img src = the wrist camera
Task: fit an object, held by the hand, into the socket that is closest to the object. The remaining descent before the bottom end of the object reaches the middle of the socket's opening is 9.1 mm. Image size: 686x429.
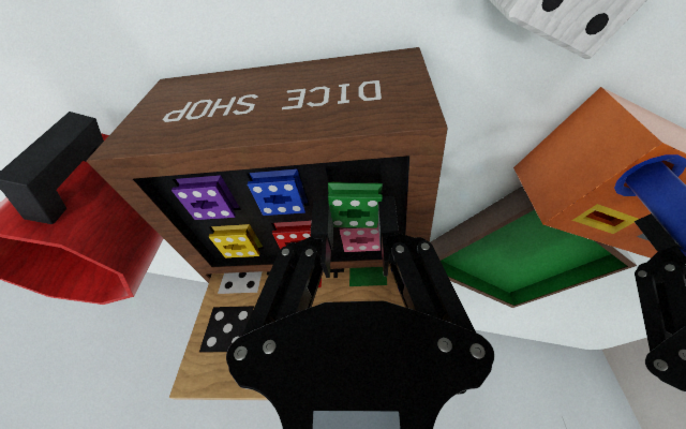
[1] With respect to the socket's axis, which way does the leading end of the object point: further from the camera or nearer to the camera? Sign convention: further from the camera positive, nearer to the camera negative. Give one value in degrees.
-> -4
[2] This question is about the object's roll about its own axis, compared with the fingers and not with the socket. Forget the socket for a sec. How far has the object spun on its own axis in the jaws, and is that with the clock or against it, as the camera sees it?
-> 6 degrees with the clock
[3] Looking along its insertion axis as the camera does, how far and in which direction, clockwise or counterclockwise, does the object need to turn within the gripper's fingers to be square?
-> It needs to turn 6° counterclockwise in the fingers.
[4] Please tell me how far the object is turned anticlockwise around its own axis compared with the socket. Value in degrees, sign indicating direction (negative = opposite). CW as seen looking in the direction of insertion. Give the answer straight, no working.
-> -8
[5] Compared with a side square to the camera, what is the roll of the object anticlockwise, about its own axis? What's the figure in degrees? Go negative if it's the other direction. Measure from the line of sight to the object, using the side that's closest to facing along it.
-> -2
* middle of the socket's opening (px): [355, 184]
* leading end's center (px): [354, 196]
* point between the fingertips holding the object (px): [354, 209]
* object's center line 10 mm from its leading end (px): [354, 212]
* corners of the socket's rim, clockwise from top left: [324, 166], [380, 162], [382, 200], [333, 203]
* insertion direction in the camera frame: [0.03, -0.76, 0.65]
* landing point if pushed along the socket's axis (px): [354, 184]
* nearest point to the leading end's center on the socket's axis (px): [355, 196]
